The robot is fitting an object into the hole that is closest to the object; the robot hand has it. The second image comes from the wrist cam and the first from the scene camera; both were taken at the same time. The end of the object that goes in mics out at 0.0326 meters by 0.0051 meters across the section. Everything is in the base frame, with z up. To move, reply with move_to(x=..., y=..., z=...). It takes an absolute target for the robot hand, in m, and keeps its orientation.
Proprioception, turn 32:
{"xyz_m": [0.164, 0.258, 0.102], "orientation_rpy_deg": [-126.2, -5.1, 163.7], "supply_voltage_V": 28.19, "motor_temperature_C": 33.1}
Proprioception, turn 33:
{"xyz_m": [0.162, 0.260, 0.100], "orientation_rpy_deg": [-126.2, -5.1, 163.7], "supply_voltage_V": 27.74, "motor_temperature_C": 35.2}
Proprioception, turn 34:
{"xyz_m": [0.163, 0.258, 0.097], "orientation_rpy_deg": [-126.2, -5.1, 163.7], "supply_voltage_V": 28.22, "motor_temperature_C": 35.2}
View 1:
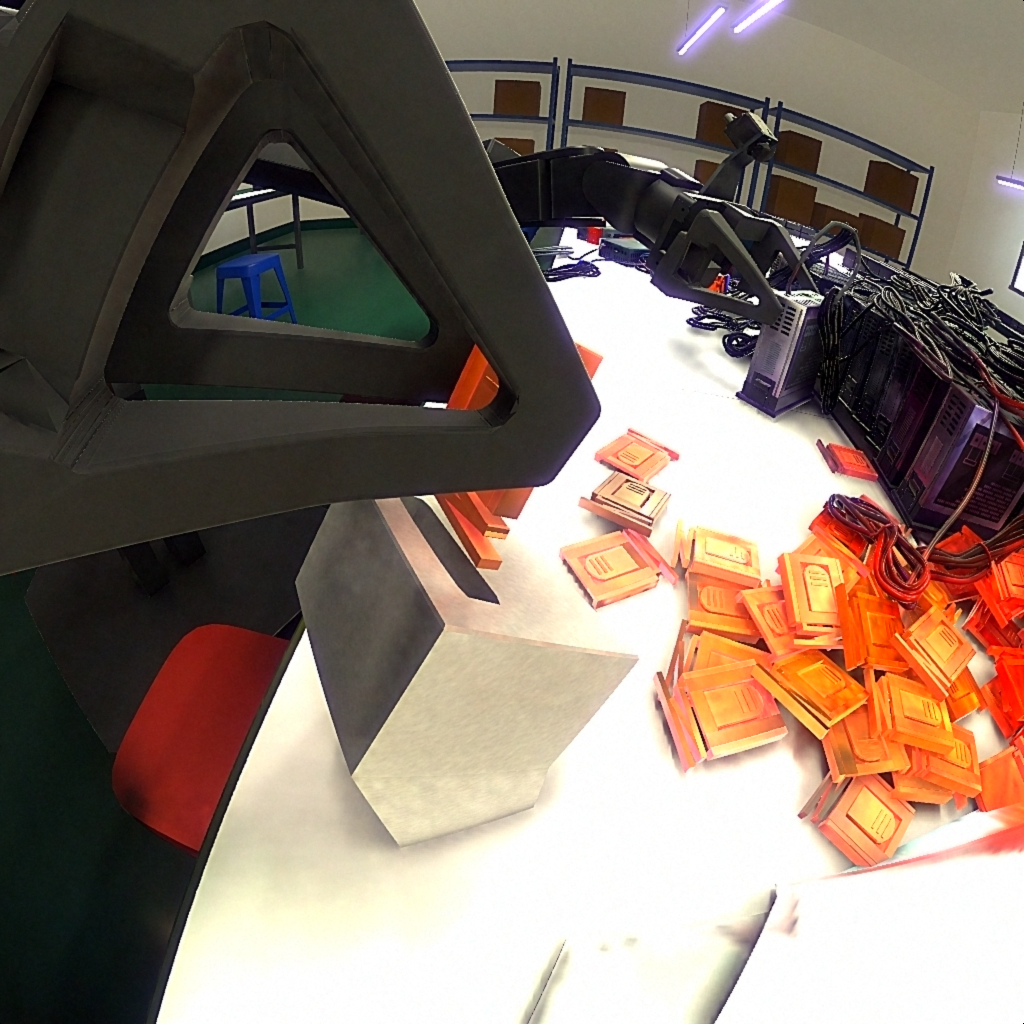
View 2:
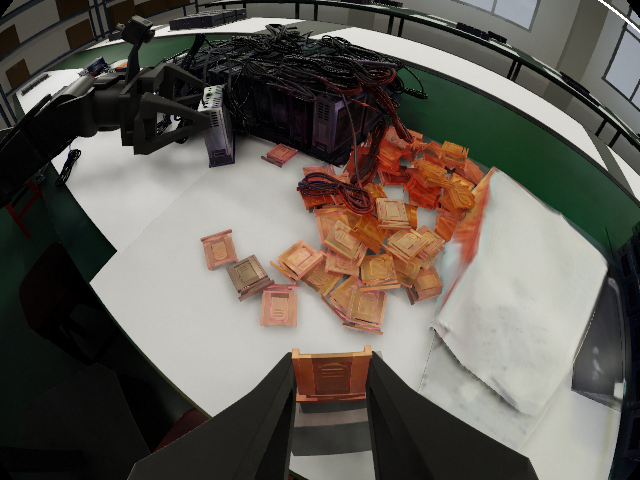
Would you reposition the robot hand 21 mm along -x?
move_to(x=0.142, y=0.258, z=0.097)
